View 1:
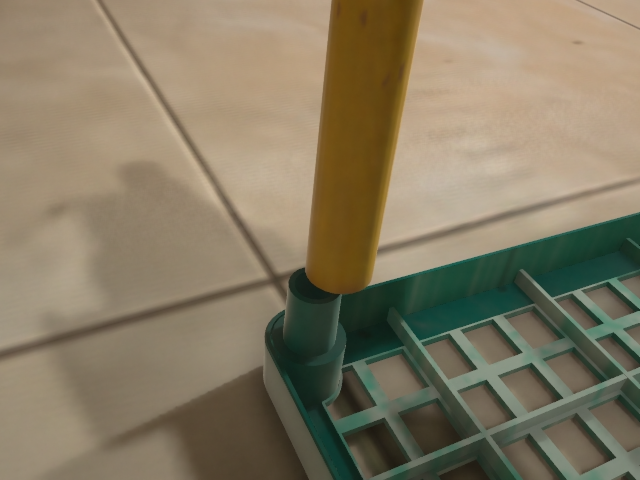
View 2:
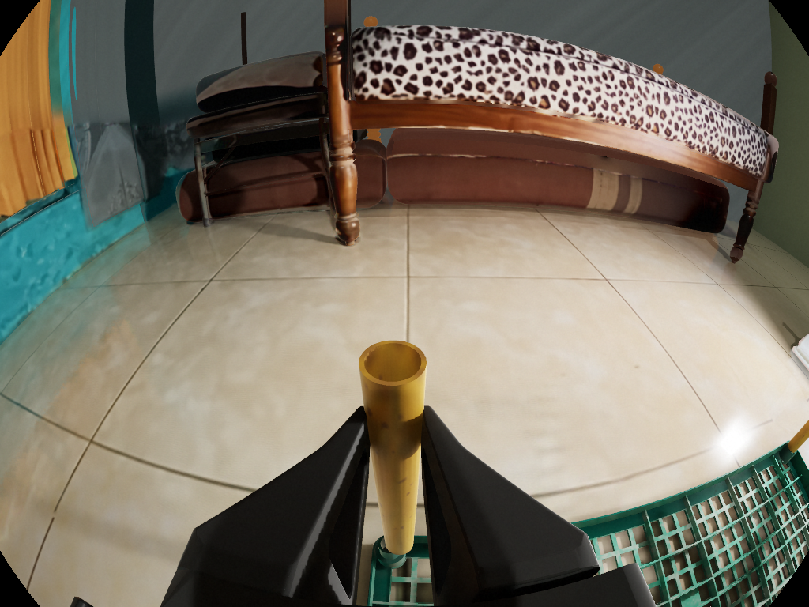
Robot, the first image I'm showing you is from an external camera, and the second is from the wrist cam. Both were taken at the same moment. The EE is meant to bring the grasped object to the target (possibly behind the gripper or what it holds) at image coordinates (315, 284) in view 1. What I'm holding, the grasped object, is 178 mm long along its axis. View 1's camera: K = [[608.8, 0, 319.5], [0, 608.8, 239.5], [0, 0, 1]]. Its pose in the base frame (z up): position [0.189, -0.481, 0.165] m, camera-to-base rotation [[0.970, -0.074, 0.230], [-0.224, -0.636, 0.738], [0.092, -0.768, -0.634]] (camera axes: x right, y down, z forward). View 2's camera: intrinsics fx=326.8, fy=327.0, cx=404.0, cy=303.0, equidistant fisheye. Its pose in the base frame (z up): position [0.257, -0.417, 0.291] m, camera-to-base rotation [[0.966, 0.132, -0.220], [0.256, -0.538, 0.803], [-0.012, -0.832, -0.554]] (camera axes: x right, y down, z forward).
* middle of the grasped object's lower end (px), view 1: (338, 271)
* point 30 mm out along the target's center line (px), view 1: (325, 199)
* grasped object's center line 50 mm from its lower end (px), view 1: (361, 112)
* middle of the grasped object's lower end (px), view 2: (399, 542)
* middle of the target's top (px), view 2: (388, 543)
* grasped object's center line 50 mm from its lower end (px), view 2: (398, 520)
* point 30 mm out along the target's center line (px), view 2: (386, 532)
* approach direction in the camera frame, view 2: [0.01, 0.83, 0.55]
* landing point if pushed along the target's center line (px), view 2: (399, 543)
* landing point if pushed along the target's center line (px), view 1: (337, 277)
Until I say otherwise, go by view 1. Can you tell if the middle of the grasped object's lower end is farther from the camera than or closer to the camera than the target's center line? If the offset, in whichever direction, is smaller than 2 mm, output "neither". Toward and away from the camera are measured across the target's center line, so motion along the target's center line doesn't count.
farther
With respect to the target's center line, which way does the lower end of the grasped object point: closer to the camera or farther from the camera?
closer
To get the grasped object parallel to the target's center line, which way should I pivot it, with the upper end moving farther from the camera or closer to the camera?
closer
